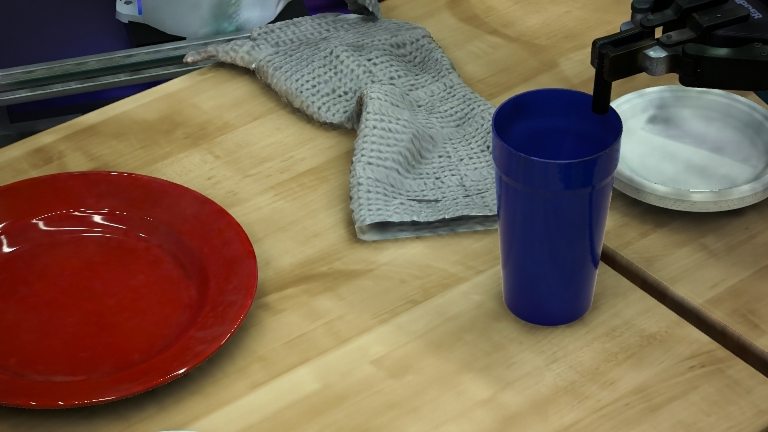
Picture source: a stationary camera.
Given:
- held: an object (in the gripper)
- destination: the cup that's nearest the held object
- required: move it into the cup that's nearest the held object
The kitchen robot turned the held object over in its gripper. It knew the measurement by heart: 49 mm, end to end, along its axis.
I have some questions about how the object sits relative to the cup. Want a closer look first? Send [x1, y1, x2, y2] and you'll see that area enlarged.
[368, 0, 768, 400]
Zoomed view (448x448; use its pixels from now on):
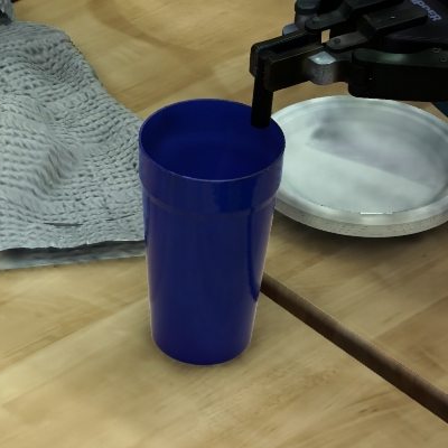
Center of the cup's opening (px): (211, 138)
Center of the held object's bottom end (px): (260, 122)
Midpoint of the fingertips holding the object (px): (259, 68)
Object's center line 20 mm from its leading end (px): (263, 95)
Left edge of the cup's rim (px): (140, 134)
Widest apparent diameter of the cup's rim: 142 px
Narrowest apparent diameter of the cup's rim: 80 px
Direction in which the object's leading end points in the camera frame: [-0.02, 0.79, 0.61]
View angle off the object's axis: 56 degrees
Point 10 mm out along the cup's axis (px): (212, 124)

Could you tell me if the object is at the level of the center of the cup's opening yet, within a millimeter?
Yes
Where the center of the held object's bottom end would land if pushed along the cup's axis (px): (260, 123)

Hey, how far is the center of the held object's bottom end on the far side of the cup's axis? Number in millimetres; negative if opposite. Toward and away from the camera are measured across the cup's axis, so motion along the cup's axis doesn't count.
19

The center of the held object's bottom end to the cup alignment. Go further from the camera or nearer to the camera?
Nearer

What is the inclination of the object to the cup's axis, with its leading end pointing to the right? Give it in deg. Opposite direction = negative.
-2

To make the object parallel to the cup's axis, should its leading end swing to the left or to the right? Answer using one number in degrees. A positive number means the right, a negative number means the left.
2

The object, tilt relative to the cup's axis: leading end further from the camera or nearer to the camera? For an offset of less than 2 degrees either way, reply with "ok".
ok
